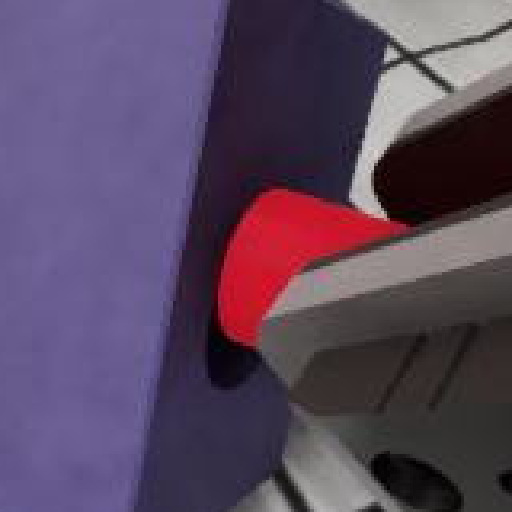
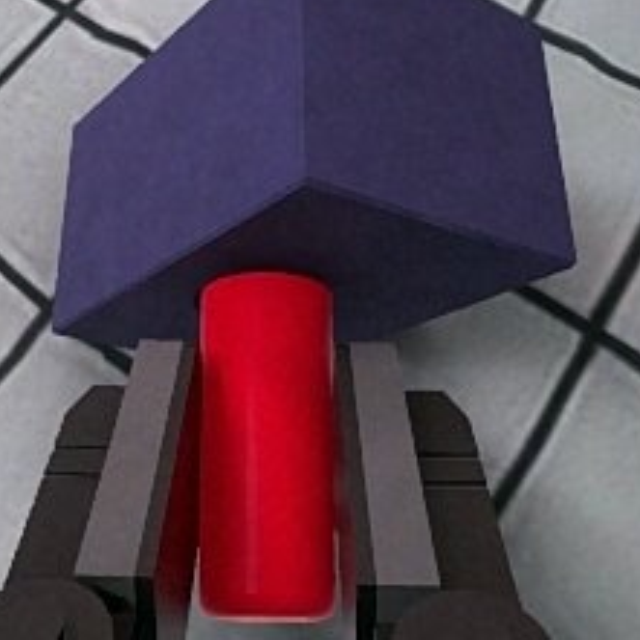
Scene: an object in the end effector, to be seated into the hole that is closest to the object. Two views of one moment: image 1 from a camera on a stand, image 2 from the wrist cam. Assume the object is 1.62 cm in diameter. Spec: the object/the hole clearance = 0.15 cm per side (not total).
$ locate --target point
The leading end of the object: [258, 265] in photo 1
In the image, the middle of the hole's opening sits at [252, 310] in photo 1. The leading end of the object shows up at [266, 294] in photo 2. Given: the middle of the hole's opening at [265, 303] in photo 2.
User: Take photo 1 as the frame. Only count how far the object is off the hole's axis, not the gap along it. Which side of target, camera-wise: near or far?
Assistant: Near.

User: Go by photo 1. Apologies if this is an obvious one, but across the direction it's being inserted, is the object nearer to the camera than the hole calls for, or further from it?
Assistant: nearer
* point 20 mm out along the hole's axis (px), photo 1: [425, 371]
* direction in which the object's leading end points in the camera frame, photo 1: [-0.86, -0.33, 0.39]
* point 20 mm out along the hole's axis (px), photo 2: [264, 460]
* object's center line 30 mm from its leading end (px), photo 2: [266, 552]
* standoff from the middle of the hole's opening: 1.3 mm
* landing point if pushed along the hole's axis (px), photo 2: [266, 285]
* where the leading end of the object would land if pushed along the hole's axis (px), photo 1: [247, 262]
